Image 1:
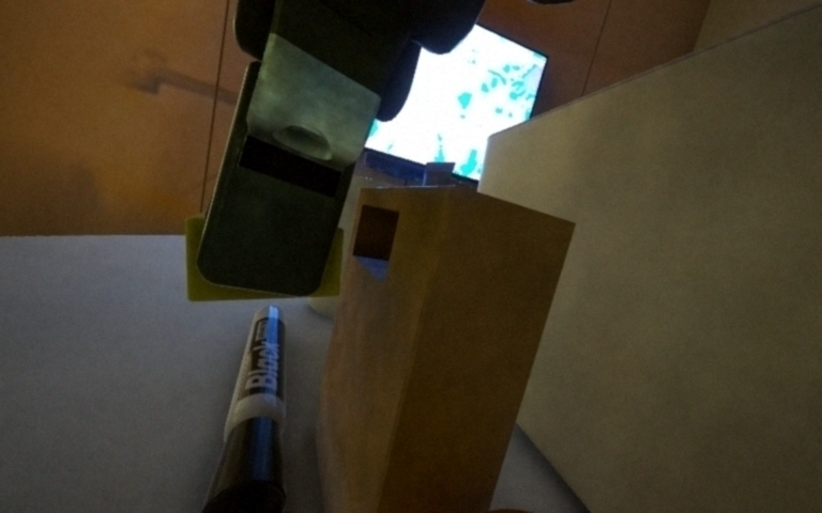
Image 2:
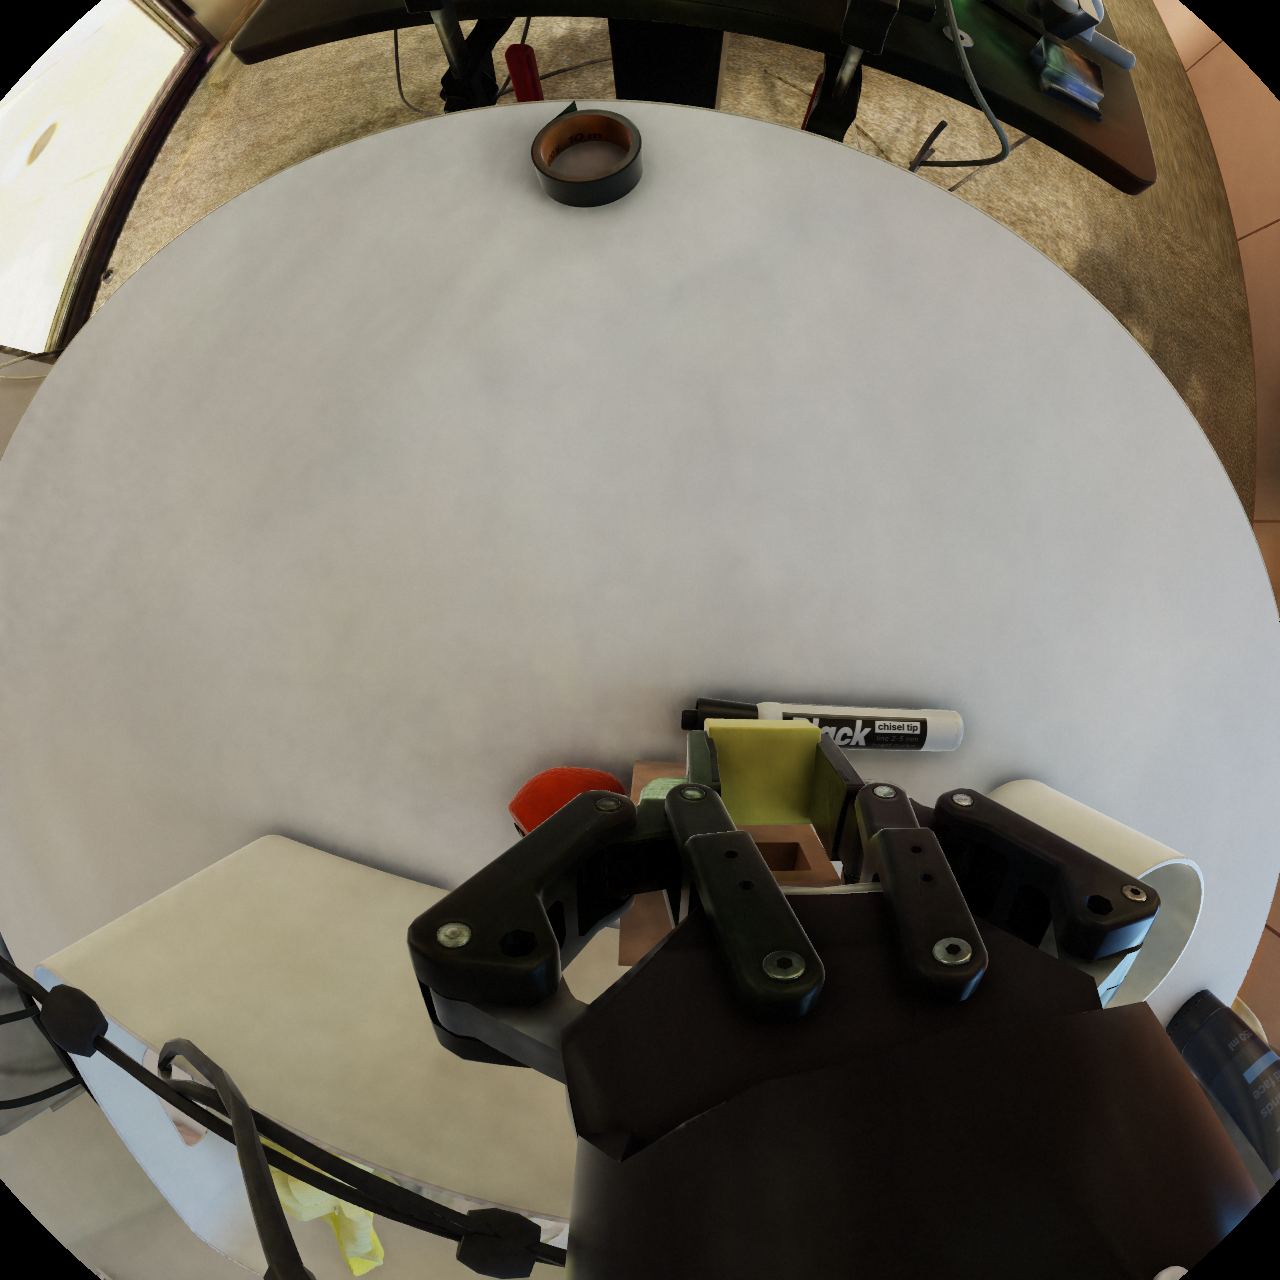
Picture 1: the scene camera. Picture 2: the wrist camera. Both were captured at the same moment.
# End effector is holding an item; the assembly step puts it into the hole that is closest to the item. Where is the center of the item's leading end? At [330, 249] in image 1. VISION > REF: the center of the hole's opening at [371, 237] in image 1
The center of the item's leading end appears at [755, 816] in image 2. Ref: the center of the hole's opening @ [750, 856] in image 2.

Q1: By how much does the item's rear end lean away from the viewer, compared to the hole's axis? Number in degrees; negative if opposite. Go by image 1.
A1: 0

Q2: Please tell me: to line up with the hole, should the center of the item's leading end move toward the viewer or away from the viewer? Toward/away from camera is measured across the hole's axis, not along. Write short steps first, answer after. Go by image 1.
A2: Image 1: leading end at [330, 249], hole at [371, 237]
Image 2: leading end at [755, 816], hole at [750, 856]
Let g be the gap along the axis, d the offset away from image 1's camera, and s the offset downward in image 1
s ≈ 5.3 mm
In image 1 it looks 10.4 mm out along the axis: 0.95 g + 0.3 d - 0.01 s = 10.4
In image 2 it looks -0.1 mm across the axis (right is positive): 0.94 d - 0.34 s = -0.1
Solving: g = 10.4 mm, d = 1.8 mm
So: toward

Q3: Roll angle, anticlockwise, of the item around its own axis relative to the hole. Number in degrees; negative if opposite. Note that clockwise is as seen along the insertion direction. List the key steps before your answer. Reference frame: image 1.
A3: Across its leading end, its midline runs from [328, 277] to [332, 220]
Matched to the hole, that would run from [328, 277] to [332, 220]
So it's rolled about 0°
So: 0

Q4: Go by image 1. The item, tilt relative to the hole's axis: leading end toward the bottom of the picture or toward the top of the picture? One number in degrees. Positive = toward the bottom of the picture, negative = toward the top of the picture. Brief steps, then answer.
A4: Leading end at [330, 249]
10 mm back along its center line: [291, 248]
If it were straight, that would be at [291, 243]
The difference has a component of 4.8 px toward the bottom of the picture
At about 3.84 px/mm, that's 4.8 / 3.84 = 1.2 mm
Its rear end leans asin(1.2 / 10) = 7° that way, so its leading end points toward the top of the picture
So: -7
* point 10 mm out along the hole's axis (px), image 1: [336, 230]
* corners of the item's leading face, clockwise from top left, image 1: [323, 215], [345, 228], [339, 297], [320, 263]
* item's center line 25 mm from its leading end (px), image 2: [760, 734]
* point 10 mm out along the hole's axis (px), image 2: [754, 826]
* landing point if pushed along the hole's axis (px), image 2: [751, 847]
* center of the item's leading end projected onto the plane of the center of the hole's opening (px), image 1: [366, 255]

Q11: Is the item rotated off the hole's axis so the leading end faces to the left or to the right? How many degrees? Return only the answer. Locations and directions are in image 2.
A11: right, 2 degrees

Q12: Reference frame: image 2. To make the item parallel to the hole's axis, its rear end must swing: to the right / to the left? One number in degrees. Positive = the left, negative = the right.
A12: -2
